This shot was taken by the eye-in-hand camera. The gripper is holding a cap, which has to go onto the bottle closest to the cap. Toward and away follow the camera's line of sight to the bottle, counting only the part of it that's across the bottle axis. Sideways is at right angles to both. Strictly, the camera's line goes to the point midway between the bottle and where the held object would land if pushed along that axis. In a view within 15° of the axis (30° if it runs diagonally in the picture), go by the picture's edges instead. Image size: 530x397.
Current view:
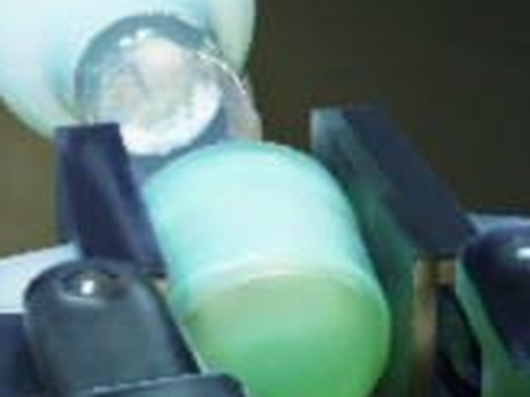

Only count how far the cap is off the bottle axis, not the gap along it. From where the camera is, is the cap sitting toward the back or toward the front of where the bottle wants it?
front
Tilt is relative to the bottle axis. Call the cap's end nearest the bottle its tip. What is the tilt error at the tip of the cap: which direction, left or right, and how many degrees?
Right, 6°
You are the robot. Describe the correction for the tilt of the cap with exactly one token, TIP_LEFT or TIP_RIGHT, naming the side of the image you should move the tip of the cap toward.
TIP_LEFT
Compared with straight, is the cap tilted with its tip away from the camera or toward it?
It's tilted with its tip toward the camera.
